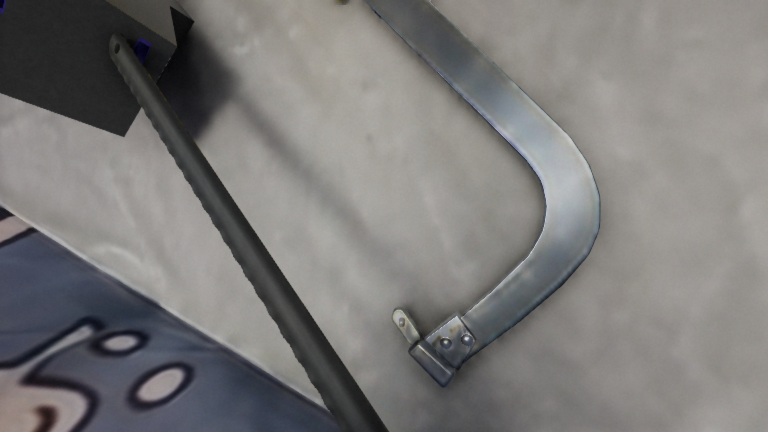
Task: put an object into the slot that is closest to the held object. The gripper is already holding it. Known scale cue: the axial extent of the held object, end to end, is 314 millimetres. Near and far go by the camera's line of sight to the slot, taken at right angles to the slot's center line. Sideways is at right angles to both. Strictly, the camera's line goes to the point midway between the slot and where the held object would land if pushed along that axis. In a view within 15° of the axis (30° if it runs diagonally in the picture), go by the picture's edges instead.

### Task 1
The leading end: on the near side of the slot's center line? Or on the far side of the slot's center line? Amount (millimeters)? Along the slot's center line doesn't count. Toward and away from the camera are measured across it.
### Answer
near side, 4.8 mm
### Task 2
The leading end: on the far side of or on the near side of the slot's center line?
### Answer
near side
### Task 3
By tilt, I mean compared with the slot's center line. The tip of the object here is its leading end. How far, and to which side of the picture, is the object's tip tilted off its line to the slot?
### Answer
17° to the left
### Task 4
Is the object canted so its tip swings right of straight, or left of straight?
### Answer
Left
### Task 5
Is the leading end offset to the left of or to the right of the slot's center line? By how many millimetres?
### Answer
left, 7.7 mm
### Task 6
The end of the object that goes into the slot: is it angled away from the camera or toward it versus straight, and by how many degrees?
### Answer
Toward the camera, 3°
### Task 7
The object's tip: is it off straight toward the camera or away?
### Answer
Toward, by 3°.
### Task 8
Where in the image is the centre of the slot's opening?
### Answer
(138, 59)
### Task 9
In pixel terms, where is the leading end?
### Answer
(111, 39)
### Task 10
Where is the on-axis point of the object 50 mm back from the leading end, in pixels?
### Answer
(165, 121)
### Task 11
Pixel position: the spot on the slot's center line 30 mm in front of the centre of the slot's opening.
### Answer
(137, 93)
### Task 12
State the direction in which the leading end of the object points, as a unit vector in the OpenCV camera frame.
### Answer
[-0.63, -0.73, 0.28]
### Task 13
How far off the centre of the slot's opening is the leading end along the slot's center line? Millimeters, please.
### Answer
1.2 mm
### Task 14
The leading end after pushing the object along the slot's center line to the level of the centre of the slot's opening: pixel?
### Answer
(112, 37)
